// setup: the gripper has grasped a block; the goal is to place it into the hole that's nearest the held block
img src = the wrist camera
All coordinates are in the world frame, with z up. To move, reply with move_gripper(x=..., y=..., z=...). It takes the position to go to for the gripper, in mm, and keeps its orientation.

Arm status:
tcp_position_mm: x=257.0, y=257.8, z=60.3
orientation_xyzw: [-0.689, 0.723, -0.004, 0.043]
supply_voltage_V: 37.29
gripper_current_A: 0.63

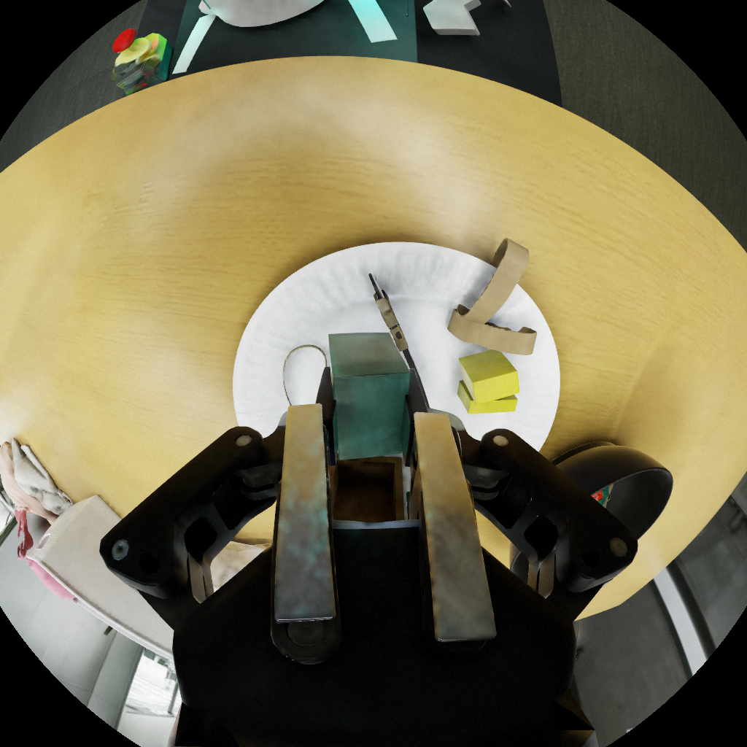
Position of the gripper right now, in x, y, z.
x=257.0, y=257.8, z=60.3

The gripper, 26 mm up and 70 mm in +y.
move_gripper(x=257.0, y=327.8, z=86.3)

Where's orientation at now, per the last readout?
[-0.689, 0.723, -0.004, 0.043]
